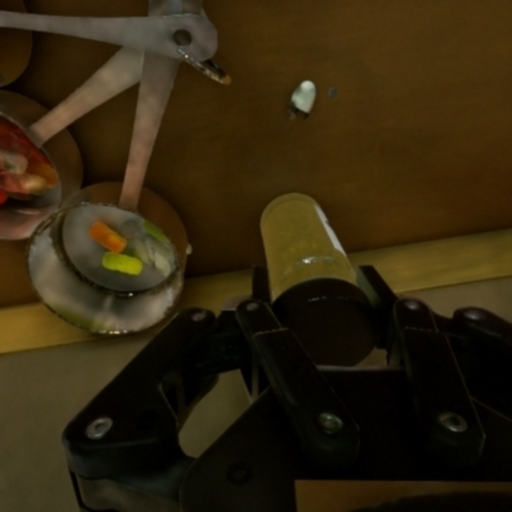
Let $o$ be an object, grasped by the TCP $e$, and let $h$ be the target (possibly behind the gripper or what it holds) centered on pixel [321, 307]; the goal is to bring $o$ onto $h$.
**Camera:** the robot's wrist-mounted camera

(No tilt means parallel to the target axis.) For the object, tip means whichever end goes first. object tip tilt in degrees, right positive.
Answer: 2
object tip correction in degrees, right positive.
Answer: -2
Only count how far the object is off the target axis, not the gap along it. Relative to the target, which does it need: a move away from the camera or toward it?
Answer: away
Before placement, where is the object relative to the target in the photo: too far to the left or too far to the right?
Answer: It's too far to the left.
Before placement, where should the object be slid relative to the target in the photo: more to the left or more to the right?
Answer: It should be slid more to the right.
